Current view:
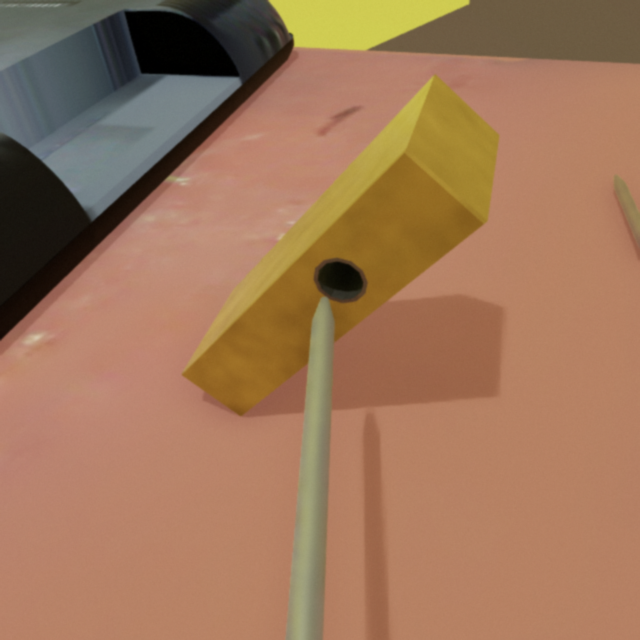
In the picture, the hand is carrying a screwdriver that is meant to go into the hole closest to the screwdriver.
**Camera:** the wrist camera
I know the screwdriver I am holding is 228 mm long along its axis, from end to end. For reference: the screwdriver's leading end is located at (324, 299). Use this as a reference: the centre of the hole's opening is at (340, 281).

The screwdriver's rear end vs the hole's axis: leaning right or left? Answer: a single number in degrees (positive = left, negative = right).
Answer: -11
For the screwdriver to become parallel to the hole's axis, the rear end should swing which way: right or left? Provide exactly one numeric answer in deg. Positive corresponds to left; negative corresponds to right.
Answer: 11
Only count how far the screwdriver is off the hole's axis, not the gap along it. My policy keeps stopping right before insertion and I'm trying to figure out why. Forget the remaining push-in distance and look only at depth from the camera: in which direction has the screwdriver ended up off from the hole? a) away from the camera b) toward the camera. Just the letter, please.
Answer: a
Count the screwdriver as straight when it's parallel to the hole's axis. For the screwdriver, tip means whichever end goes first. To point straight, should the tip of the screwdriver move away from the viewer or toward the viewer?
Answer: toward
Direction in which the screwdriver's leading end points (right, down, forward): [0.04, -0.61, 0.79]
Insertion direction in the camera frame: [0.27, -0.63, 0.73]
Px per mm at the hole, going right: 5.1
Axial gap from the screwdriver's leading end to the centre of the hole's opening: 5.6 mm
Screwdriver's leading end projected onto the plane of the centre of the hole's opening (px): (332, 282)
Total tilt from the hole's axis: 13°
